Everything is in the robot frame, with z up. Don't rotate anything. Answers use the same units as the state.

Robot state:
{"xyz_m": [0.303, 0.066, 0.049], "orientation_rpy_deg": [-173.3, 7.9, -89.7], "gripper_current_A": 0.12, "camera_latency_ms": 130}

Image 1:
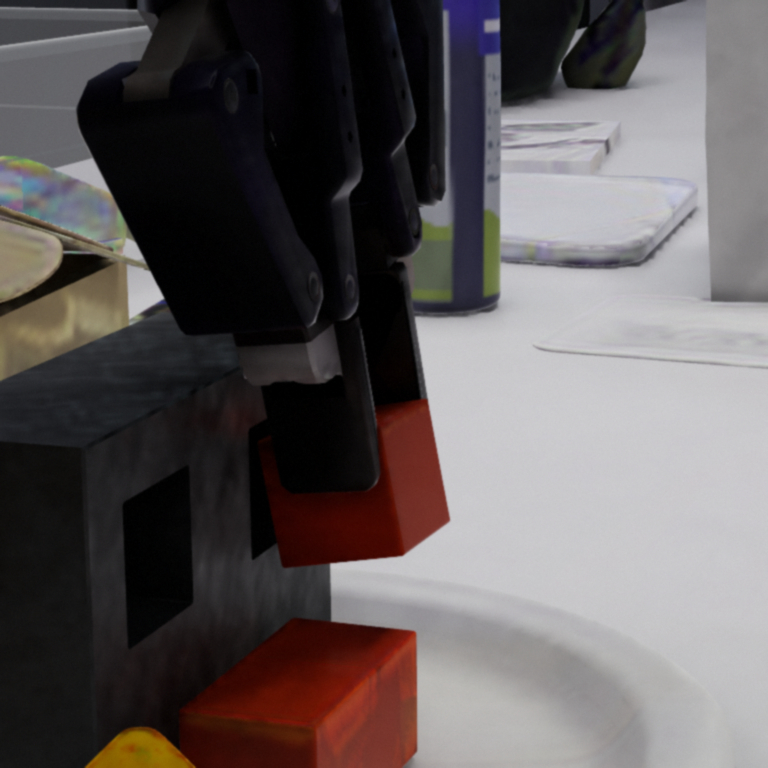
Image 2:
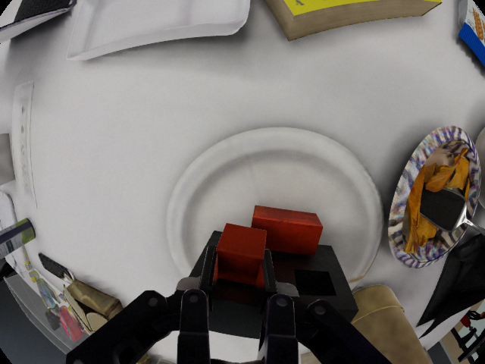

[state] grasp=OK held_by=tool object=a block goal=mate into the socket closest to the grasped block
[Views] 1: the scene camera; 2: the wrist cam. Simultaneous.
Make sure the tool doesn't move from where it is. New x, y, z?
[0.303, 0.066, 0.049]
